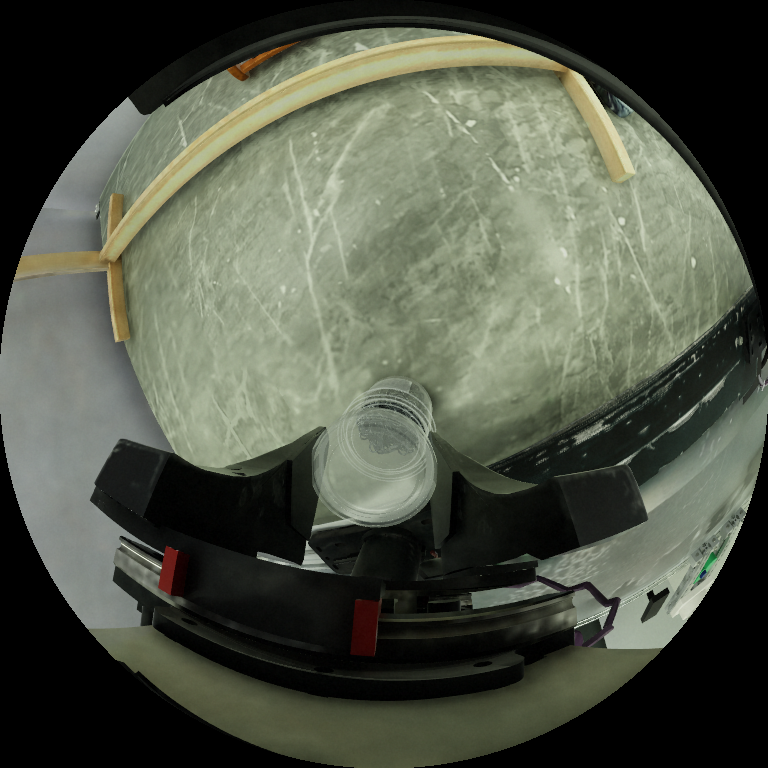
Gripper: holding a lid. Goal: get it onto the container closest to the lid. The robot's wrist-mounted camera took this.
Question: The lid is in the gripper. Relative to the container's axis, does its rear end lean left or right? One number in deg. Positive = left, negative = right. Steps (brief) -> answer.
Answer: Leading end at [374, 465]
10 mm back along its center line: [372, 474]
If it were straight, that would be at [369, 477]
The difference has a component of 1.8 px right
At about 2.2 px/mm, that's 1.8 / 2.2 = 0.8 mm
Its rear end leans asin(0.8 / 10) = 5° that way, so its leading end points left
=> -5
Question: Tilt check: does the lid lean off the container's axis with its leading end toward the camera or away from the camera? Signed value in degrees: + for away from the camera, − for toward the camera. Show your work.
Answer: If it were straight, the lid would be seen about 37° from end-on
It's seen about 24° from end-on
Its rear end leans 37 - 24 = 13° toward the camera, so its leading end points away from the camera
=> 13
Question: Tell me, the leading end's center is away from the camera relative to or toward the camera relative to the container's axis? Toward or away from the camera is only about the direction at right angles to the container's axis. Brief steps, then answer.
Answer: Leading end at [374, 465], container at [384, 442]
Gap along the axis ≈ 28.9 mm
Pushed straight on, it lands at [385, 438]
Its miss has a component of 4.0 px toward the camera
Scale that way ≈ 1.46 px/mm
Offset = 4.0 / 1.46 = 2.7 mm
=> Toward
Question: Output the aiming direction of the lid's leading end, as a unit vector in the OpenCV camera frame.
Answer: [0.04, -0.11, 0.99]
